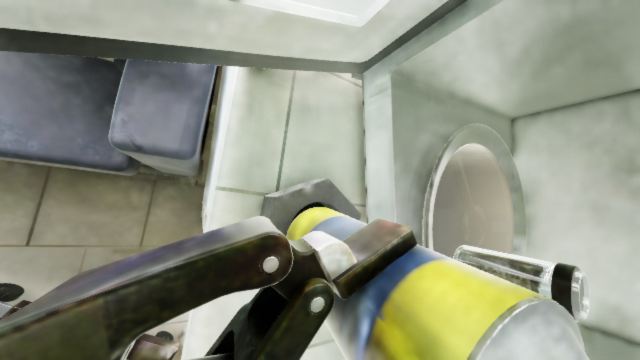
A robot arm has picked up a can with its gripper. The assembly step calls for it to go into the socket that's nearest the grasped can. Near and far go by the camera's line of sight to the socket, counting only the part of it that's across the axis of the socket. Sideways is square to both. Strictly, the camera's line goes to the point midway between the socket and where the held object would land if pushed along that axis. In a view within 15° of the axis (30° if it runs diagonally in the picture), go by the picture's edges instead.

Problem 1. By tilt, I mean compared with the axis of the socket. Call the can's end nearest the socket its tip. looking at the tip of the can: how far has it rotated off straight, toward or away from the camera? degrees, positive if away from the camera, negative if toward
+6.7°
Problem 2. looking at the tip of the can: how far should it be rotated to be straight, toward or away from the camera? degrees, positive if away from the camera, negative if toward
-6.7°
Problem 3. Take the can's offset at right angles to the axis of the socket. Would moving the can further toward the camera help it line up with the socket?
No
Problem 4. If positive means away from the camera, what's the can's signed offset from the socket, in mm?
-4.4 mm
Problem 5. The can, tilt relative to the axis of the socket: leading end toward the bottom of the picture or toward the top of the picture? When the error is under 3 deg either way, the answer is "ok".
up
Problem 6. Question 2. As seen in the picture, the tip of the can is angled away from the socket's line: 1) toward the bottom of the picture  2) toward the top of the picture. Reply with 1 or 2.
2
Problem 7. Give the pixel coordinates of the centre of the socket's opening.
[319, 235]
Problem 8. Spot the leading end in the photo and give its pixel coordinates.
[317, 239]
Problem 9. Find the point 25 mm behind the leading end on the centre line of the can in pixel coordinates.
[328, 248]
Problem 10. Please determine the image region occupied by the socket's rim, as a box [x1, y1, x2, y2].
[287, 201, 346, 270]
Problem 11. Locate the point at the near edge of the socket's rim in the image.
[290, 224]
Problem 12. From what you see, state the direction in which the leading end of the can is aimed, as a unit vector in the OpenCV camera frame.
[-0.36, -0.03, 0.93]
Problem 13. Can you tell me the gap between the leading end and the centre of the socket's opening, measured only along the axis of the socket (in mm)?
6.0 mm
